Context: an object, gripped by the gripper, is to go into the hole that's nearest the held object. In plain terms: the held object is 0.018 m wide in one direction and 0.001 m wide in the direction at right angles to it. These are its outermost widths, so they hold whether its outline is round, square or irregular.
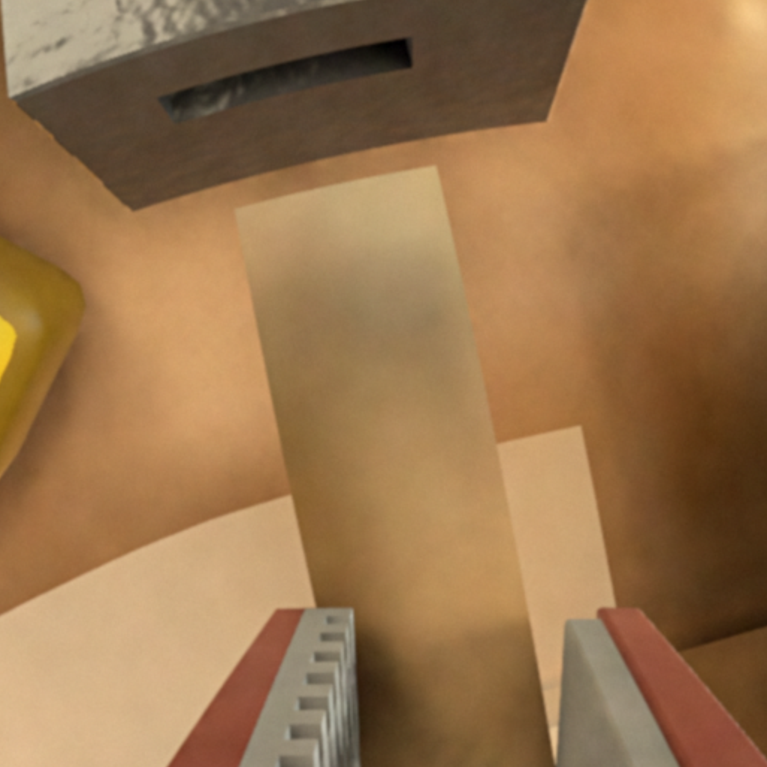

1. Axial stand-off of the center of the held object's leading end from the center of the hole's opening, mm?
12.8 mm
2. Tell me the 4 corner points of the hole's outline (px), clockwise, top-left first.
x=156, y=97, x=412, y=36, x=413, y=67, x=174, y=124
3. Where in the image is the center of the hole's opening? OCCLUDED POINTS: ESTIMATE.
x=287, y=77
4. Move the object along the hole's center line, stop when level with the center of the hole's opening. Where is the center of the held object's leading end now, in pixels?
x=310, y=71
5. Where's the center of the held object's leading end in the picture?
x=335, y=186
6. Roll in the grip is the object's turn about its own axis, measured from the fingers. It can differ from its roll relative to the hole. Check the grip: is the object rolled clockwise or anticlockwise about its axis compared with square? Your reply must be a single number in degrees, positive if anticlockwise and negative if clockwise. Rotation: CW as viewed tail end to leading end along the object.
-1
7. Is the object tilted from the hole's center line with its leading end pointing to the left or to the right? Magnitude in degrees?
0°
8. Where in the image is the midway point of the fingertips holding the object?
x=457, y=712
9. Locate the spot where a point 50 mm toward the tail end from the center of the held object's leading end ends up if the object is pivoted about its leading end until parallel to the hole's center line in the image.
x=449, y=727
